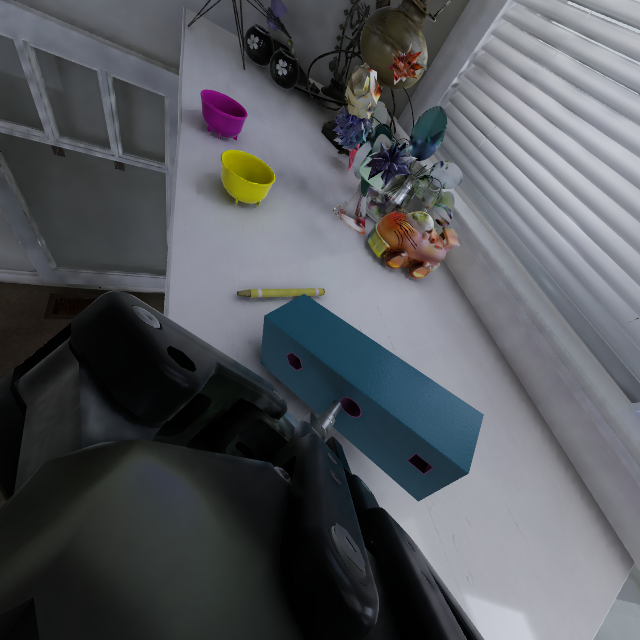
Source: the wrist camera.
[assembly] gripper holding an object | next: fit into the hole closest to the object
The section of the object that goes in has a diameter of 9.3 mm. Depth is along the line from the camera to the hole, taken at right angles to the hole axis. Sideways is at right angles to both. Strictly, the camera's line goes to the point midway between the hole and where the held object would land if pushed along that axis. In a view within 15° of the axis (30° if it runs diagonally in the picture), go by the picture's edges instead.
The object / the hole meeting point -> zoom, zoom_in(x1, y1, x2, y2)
zoom_in(290, 340, 390, 440)
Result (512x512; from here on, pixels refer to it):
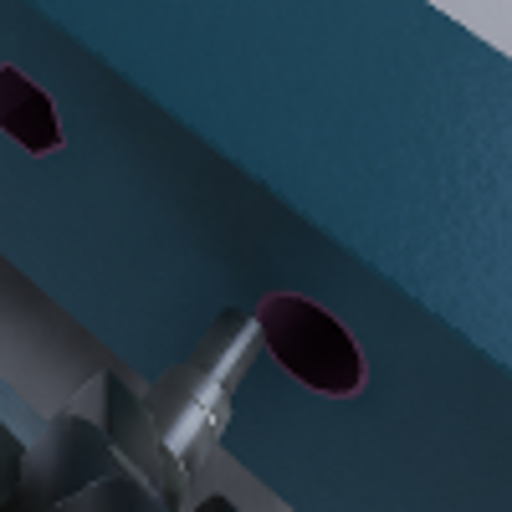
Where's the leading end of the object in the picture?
(242, 327)
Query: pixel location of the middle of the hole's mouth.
(309, 344)
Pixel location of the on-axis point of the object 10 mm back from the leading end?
(201, 388)
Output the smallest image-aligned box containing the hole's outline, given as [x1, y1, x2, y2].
[261, 296, 360, 392]
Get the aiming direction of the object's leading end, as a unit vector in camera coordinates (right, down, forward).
[0.50, -0.41, 0.76]
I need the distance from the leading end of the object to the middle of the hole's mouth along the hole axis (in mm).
5.9
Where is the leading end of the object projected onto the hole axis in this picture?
(282, 378)
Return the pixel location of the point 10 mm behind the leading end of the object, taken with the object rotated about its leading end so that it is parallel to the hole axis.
(191, 386)
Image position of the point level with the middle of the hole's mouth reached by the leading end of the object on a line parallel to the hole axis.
(270, 295)
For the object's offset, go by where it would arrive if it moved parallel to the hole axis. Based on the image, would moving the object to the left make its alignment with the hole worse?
Yes
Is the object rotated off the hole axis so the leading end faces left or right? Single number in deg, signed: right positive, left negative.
-5.5
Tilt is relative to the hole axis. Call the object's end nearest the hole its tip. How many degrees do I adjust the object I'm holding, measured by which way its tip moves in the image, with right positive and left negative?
5.5°
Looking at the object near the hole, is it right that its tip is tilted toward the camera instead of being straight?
No
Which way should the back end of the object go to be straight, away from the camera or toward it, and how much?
Away from the camera, 6.1 degrees.
